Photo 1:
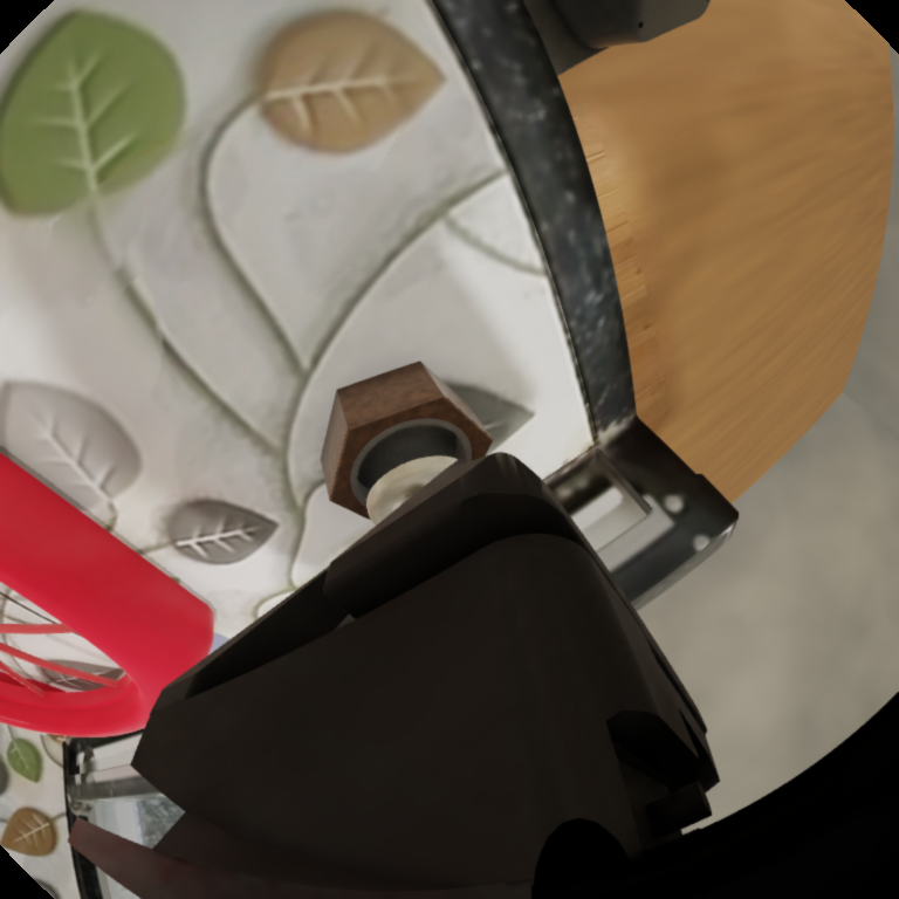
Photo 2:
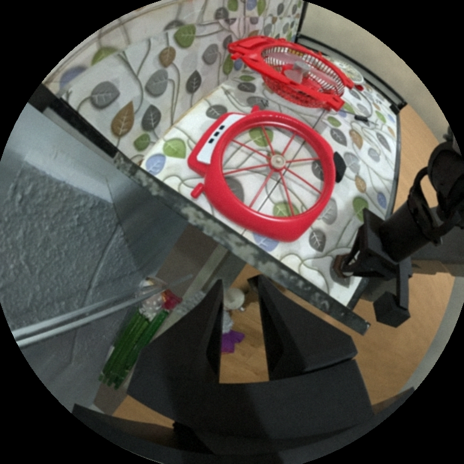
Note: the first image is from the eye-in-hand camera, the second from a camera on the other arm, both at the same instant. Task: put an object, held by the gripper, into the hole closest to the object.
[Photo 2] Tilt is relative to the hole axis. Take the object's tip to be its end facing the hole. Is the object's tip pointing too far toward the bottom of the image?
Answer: No

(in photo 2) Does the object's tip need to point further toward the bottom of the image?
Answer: Yes

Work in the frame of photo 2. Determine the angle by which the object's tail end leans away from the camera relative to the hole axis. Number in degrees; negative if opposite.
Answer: -7

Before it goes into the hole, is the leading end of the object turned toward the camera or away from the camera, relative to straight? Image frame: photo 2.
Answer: away

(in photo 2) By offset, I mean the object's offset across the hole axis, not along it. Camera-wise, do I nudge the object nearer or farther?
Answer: farther

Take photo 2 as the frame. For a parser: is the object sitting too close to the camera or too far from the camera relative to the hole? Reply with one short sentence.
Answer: It is too close to the camera.
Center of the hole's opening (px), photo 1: (413, 471)
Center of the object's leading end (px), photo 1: (419, 490)
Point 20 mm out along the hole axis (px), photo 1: (438, 525)
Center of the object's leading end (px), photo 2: (348, 267)
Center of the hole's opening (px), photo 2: (348, 265)
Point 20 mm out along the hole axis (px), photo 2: (355, 266)
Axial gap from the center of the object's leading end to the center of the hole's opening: 4.3 mm
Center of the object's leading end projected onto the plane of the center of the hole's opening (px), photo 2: (347, 266)
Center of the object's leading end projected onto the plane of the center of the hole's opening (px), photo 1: (414, 480)
